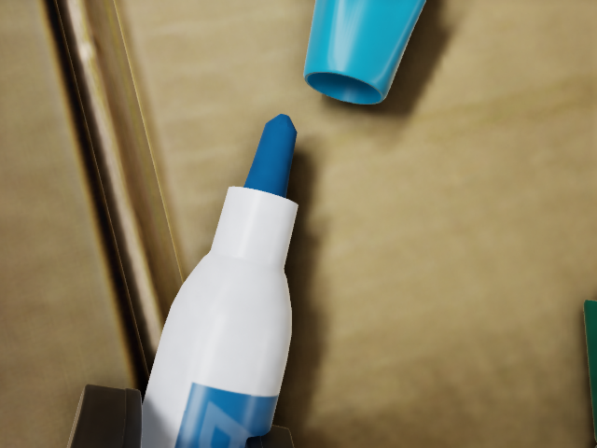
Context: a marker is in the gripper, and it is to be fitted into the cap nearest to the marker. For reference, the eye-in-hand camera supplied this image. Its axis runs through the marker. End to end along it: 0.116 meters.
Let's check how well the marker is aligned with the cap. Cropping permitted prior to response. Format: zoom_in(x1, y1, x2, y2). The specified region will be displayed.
zoom_in(100, 0, 430, 330)
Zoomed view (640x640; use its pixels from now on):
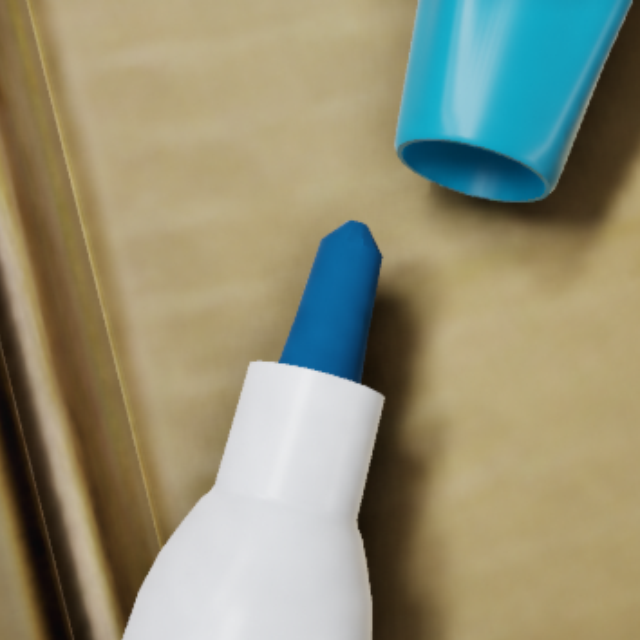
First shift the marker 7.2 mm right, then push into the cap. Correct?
Yes. It's already straight, so go ahead.
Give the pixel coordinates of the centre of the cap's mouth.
(473, 171)
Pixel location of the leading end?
(357, 224)
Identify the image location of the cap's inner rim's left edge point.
(401, 151)
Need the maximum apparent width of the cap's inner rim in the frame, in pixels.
148
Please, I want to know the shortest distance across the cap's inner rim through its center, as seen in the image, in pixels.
47
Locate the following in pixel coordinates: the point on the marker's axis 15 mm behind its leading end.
(306, 421)
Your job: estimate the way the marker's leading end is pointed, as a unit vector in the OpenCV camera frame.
[0.24, -0.96, 0.11]
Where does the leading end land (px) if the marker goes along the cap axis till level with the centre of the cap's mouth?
(380, 142)
